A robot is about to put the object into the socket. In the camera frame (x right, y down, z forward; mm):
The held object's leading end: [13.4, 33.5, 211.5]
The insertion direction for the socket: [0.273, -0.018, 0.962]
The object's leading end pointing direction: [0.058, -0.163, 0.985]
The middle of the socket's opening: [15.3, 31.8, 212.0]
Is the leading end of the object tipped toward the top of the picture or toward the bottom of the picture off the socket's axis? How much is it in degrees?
up, 8 deg
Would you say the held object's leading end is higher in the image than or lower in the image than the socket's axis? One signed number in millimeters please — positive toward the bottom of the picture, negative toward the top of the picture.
1.7
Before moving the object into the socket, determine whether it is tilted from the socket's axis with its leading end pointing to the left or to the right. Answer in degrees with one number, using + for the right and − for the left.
-12
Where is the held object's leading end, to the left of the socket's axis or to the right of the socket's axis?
left
